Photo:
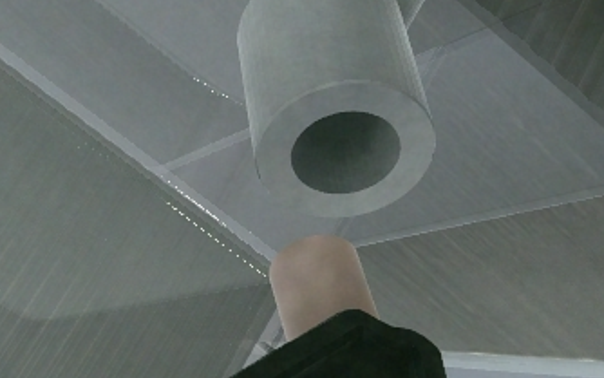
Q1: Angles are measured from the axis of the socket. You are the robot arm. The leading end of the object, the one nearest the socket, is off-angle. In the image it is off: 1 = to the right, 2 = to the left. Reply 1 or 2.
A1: 2
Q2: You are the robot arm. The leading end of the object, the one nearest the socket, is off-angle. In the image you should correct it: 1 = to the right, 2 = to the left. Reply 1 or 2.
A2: 1
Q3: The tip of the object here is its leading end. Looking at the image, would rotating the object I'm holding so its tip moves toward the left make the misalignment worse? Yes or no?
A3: Yes
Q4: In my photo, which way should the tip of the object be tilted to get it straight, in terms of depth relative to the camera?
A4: Away from the camera
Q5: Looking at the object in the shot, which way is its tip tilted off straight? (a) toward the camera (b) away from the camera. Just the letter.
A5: a
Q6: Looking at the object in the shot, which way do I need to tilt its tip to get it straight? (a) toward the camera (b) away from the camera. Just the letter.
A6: b
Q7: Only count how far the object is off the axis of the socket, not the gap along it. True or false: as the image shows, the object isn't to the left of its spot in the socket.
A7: False
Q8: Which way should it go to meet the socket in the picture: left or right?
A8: Right
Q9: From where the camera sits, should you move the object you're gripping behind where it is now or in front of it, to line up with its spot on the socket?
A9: Behind
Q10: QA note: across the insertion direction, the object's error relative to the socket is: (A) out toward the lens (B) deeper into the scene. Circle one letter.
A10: A
